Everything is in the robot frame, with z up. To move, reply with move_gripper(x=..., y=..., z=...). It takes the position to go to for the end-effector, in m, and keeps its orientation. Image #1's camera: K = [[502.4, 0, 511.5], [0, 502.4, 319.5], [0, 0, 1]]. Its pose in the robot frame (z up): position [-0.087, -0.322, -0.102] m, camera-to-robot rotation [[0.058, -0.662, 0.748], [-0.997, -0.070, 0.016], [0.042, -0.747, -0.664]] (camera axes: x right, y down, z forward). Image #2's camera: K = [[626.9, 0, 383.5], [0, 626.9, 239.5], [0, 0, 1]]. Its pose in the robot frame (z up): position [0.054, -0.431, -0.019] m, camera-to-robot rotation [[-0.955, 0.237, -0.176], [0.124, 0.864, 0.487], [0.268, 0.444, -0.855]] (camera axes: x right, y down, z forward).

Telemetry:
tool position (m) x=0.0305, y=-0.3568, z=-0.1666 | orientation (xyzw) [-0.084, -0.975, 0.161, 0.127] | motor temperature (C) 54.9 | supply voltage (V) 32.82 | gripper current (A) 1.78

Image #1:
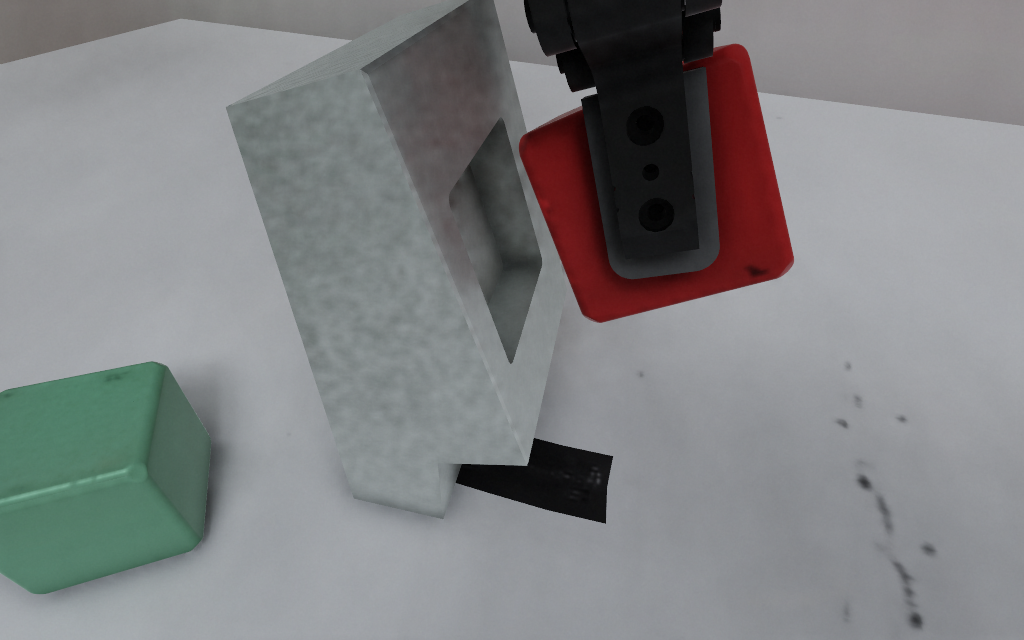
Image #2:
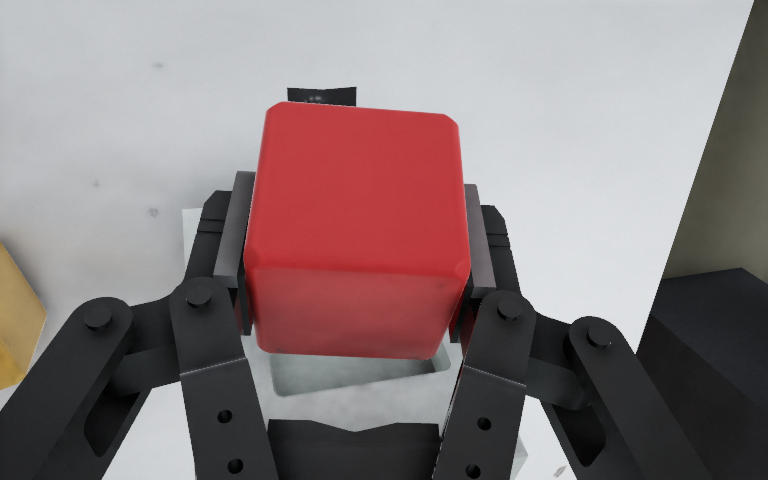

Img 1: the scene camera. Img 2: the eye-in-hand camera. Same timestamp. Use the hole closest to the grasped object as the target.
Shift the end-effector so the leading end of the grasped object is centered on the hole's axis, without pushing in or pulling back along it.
move_gripper(x=0.0287, y=-0.3577, z=-0.1701)
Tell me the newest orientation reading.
[-0.084, -0.975, 0.161, 0.127]
